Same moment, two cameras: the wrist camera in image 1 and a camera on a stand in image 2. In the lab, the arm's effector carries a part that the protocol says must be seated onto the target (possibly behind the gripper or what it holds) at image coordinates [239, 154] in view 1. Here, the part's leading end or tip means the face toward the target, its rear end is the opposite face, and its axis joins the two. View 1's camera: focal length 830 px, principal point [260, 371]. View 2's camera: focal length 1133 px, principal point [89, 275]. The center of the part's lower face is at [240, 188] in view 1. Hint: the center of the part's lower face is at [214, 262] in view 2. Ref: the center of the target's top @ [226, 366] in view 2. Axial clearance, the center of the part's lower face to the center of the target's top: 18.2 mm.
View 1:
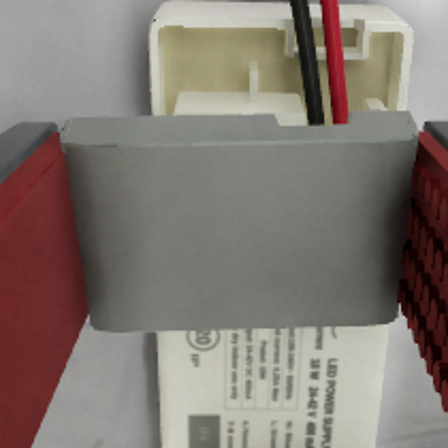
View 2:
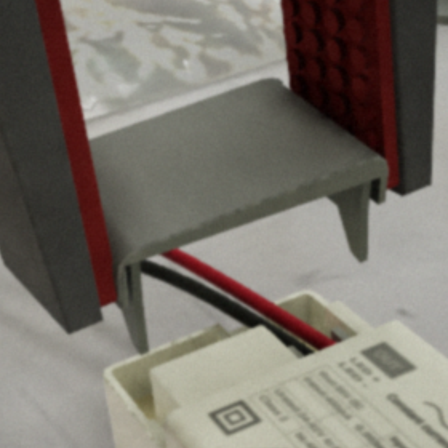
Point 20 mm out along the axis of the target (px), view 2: [214, 252]
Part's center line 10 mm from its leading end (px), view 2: [213, 204]
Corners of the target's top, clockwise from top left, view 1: [171, 109], [307, 112], [302, 195], [174, 193]

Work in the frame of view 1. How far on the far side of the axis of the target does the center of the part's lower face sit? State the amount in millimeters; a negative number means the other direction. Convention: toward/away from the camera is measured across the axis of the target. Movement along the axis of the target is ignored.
0

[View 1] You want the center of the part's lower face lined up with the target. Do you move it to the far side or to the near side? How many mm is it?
0 mm
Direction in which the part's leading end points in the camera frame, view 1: [-0.03, -0.62, 0.79]

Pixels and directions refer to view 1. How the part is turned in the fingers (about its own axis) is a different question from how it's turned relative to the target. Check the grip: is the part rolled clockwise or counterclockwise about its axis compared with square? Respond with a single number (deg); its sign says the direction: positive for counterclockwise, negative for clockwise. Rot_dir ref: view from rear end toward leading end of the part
1

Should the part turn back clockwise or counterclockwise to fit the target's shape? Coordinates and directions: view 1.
clockwise

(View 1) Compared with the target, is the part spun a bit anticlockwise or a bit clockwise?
anticlockwise
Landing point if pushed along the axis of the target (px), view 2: [225, 365]

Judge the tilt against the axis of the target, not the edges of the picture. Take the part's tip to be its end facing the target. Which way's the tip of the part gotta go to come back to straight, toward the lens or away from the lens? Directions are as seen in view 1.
Away

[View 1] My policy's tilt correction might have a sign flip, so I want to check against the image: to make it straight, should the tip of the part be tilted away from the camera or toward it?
The tip should be tilted away from the camera.
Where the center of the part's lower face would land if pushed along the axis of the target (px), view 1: [239, 151]
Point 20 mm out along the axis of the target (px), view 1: [240, 196]
